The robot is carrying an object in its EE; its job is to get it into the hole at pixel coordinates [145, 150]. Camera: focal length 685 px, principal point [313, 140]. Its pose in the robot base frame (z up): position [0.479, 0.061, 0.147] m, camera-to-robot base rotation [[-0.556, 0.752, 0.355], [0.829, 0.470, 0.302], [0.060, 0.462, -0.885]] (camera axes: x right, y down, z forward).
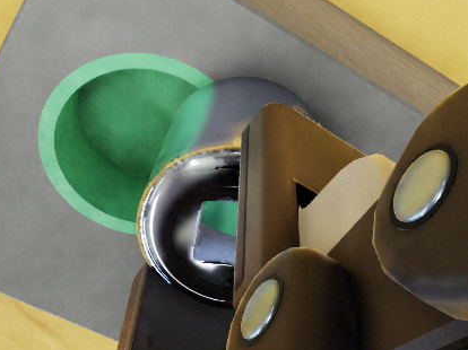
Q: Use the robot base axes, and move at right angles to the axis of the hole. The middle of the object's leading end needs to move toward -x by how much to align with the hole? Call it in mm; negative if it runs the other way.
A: -10.4
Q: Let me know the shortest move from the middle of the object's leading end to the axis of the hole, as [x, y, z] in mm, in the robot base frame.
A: [10.4, -14.5, 0.0]
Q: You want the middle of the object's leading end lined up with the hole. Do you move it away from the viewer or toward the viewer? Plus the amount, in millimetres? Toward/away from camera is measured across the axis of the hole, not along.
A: away, 4.8 mm
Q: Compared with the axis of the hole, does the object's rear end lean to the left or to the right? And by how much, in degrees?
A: left, 3°
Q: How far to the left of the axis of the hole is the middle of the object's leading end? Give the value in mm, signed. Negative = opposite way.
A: -17.2
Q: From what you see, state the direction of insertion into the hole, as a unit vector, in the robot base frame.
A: [0.00, 0.00, -1.00]
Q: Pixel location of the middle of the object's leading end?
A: [246, 147]
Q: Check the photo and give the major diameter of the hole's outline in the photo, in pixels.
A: 181 px
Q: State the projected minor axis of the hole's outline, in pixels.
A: 153 px
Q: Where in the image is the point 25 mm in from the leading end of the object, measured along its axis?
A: [234, 226]
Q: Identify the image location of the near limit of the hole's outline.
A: [157, 70]
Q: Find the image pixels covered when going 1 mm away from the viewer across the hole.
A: 5.0
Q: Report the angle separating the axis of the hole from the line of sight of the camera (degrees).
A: 30°
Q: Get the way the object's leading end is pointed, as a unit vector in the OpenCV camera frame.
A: [-0.02, -0.44, 0.90]
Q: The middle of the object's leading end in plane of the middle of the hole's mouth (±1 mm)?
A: yes
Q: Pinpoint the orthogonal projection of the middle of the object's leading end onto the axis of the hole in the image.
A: [144, 153]
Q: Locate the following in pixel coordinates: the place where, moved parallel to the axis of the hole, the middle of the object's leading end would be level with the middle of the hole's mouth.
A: [246, 145]
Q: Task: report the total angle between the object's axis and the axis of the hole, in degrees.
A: 3°
